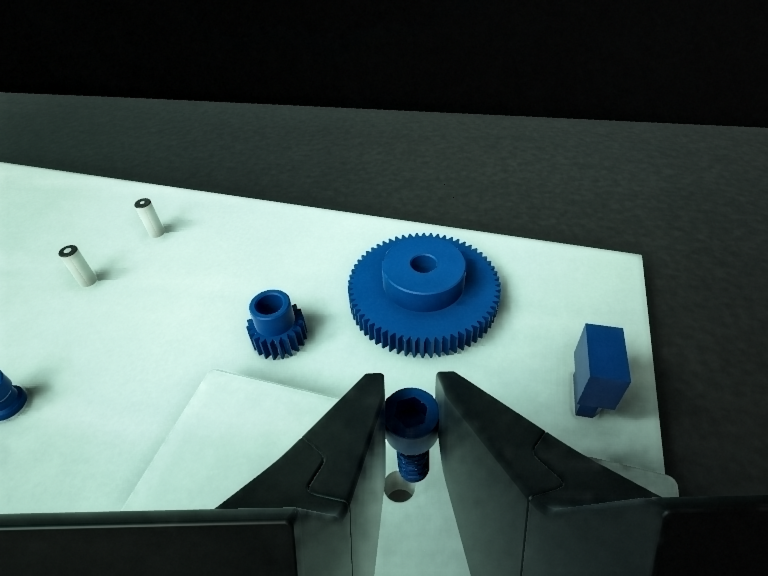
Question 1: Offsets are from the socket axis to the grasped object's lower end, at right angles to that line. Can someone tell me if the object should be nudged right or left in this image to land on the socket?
It should be nudged left.

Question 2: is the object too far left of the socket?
no

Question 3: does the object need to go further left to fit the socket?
yes

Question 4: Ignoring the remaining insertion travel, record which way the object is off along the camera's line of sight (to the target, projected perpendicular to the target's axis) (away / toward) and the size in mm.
Toward, 2.9 mm

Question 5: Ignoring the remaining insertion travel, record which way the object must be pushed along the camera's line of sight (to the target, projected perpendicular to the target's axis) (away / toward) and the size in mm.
Away, 2.9 mm

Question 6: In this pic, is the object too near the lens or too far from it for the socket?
Too near
